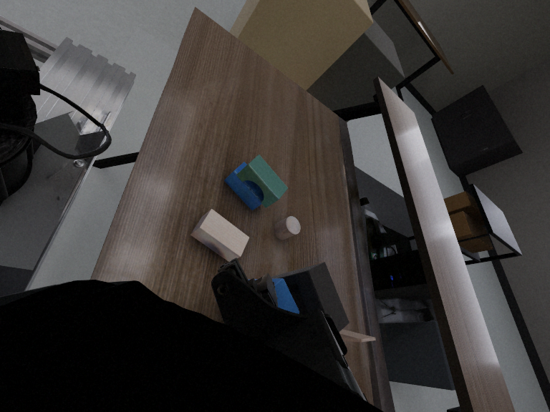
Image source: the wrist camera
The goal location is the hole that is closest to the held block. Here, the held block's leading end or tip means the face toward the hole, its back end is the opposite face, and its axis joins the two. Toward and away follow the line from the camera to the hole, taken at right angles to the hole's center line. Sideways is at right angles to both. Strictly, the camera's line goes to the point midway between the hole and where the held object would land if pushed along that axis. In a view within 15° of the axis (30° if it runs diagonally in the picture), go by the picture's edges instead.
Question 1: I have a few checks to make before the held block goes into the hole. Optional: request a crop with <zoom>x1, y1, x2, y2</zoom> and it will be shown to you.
<zoom>220, 230, 370, 380</zoom>
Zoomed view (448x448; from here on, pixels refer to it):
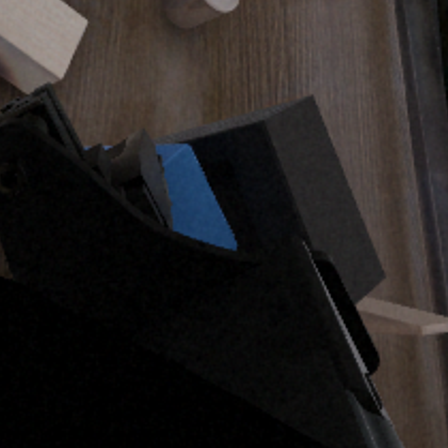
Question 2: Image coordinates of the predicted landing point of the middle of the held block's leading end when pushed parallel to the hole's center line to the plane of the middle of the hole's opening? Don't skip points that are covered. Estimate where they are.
(172,175)
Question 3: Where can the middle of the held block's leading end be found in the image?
(142,191)
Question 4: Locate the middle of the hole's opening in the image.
(176,229)
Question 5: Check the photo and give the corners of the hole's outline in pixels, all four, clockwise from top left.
(98,187), (229,159), (275,283), (132,288)
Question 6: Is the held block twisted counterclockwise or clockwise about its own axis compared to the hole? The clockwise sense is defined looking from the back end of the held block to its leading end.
Clockwise
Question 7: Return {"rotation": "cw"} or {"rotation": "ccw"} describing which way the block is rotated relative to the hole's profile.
{"rotation": "cw"}
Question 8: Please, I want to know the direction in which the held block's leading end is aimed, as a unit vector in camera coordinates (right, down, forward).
[0.67, -0.36, 0.65]
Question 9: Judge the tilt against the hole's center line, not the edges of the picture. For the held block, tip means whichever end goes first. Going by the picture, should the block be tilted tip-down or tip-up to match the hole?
tip-down
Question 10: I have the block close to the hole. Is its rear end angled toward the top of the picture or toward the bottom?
Bottom
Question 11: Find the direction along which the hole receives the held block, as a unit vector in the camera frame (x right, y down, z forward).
[0.72, -0.14, 0.68]
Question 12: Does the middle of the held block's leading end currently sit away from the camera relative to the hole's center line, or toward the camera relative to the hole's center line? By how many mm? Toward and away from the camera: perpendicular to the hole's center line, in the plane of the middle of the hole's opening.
Toward, 9.9 mm
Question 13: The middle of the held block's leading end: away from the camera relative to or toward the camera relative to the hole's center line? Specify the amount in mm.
Toward, 9.9 mm
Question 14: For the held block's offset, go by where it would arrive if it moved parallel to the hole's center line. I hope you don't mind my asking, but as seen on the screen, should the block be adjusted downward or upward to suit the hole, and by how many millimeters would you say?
Downward, 13.7 mm
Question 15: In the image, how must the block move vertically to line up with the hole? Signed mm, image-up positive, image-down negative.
-13.7 mm
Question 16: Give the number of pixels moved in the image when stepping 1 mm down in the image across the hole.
3.7
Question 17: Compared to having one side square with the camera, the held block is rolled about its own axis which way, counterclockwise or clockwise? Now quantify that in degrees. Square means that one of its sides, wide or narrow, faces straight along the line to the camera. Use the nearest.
Clockwise, 23 deg
